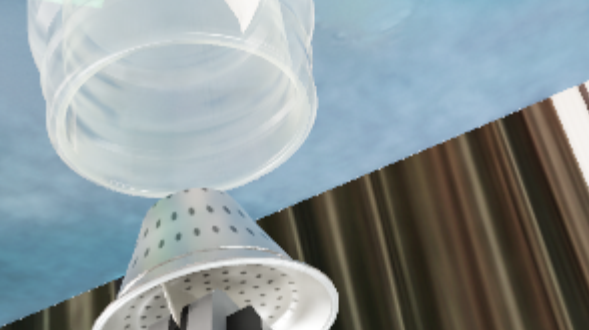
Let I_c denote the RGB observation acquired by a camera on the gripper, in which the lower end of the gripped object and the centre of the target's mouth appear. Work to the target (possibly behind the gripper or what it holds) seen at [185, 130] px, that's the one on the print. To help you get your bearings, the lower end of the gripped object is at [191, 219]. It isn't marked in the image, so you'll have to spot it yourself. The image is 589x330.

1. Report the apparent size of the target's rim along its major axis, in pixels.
239
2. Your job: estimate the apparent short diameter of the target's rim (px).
146
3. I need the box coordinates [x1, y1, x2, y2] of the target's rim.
[63, 45, 302, 193]
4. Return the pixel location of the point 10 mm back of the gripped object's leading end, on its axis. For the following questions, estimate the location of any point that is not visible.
[200, 259]
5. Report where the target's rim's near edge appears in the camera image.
[175, 46]
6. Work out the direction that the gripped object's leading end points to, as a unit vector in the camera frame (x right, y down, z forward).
[-0.20, -0.80, 0.56]
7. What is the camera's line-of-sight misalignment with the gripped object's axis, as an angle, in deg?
53
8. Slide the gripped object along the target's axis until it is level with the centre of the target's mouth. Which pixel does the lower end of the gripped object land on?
[183, 151]
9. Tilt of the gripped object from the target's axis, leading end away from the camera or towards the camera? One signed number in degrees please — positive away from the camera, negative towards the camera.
8
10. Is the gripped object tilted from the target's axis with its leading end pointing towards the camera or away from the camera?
away
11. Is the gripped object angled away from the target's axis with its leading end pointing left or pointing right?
left
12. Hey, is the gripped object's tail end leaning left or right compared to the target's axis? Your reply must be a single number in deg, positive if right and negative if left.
5
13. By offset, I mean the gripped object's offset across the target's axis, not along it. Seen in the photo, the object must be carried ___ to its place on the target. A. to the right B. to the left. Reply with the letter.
A
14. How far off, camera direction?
7.4 mm too far from the camera.
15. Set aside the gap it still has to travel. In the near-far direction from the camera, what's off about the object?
It's too far from the camera.
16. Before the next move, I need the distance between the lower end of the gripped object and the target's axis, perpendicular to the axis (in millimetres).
7.4
